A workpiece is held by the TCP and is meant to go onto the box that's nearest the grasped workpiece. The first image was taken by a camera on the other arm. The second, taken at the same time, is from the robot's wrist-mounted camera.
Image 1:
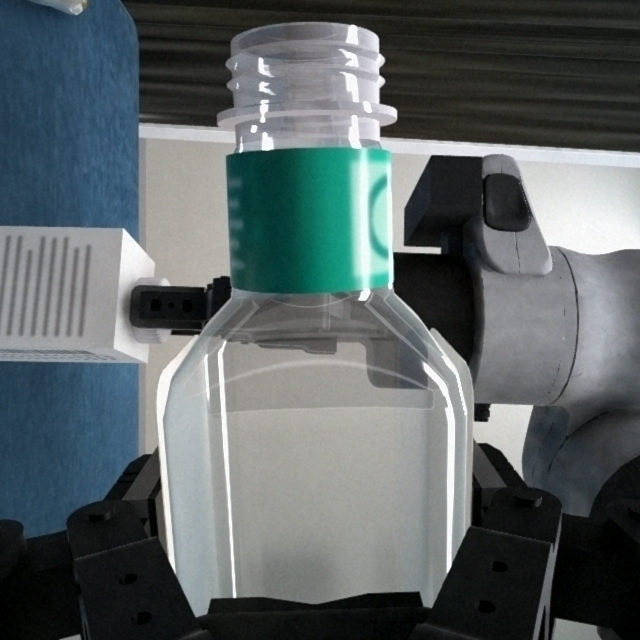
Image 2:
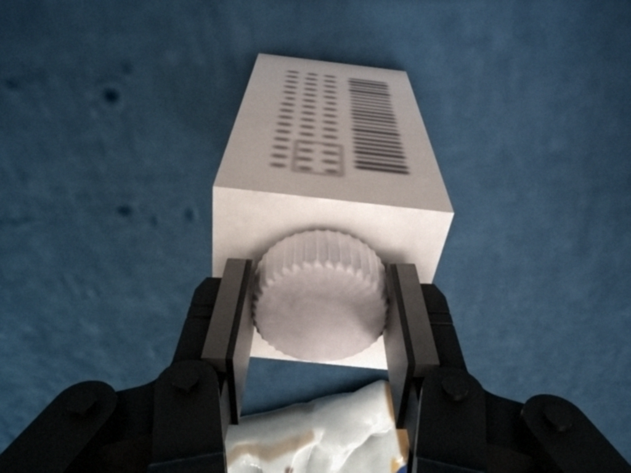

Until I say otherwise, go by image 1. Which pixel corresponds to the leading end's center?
(140, 310)
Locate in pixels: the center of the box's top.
(136, 300)
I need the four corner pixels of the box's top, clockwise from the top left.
(123, 227), (154, 262), (147, 363), (113, 348)
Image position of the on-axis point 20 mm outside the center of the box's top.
(172, 301)
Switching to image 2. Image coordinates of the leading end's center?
(320, 282)
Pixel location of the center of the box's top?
(320, 290)
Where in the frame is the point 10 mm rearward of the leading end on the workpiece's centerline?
(320, 307)
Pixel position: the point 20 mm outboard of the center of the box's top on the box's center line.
(319, 341)
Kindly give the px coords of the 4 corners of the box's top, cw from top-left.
(212, 185), (455, 212), (403, 371), (211, 353)
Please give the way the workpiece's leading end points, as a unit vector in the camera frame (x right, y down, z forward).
[0.01, -0.58, 0.81]
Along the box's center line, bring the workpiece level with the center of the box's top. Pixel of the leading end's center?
(320, 276)
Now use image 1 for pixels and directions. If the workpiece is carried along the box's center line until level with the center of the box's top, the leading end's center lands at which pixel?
(136, 310)
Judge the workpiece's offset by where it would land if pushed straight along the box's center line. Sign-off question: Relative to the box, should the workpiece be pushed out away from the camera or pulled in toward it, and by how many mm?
Out away from the camera, 0.6 mm
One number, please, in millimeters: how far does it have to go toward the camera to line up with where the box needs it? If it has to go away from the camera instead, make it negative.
-0.6 mm
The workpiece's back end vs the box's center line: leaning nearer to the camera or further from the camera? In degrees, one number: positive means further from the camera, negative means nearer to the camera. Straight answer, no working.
-1
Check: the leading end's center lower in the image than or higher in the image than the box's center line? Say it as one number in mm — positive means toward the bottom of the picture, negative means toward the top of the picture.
5.1
